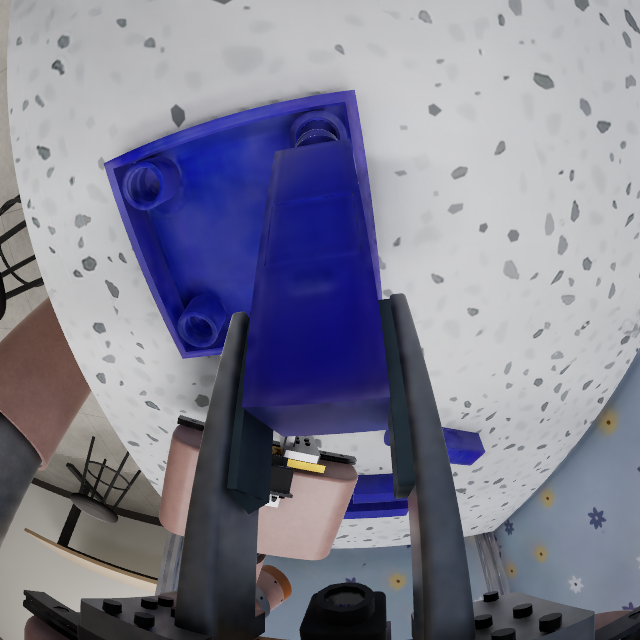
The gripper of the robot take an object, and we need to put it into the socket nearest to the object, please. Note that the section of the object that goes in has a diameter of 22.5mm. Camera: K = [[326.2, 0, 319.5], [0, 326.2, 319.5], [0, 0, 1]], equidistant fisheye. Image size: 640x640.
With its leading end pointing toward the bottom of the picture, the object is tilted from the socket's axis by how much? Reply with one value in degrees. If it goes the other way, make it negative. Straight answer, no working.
-25
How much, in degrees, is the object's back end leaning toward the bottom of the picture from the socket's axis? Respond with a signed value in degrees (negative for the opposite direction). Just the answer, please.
25
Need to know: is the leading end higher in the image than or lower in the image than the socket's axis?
lower
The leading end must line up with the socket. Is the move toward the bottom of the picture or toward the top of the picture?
up
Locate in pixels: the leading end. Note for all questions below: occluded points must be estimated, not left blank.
(317,147)
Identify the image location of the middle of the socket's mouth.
(317,138)
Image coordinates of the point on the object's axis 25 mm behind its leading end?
(318,173)
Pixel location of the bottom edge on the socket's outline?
(317,159)
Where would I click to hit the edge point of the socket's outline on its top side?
(317,116)
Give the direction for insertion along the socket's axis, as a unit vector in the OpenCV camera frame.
[0.01, -0.55, 0.84]
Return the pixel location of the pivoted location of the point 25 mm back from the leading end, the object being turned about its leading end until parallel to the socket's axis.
(316,150)
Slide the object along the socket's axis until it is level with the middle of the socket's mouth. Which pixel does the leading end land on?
(318,144)
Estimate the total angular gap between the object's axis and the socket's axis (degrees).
25
